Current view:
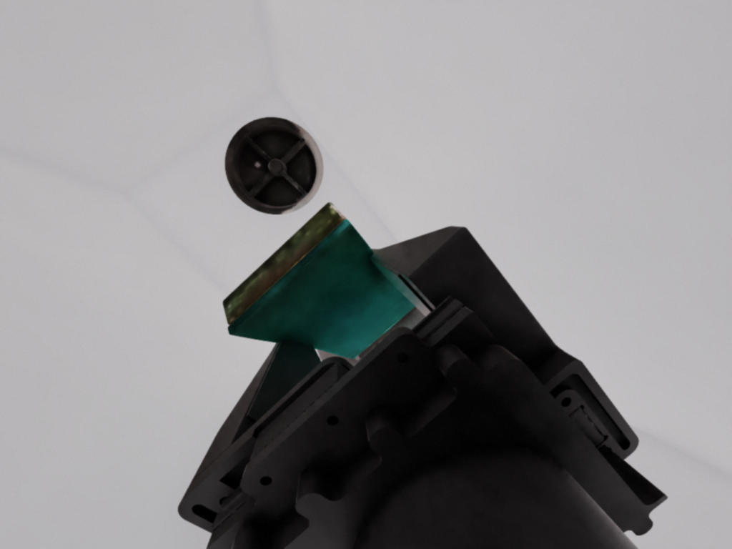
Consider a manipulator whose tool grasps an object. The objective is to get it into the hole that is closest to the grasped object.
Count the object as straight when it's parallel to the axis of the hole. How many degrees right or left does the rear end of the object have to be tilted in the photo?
10° right.
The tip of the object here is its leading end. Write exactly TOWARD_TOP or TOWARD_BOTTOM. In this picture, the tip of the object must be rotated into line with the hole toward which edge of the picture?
TOWARD_TOP
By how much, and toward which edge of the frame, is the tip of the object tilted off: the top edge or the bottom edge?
11° toward the bottom edge
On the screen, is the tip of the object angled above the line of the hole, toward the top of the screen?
No
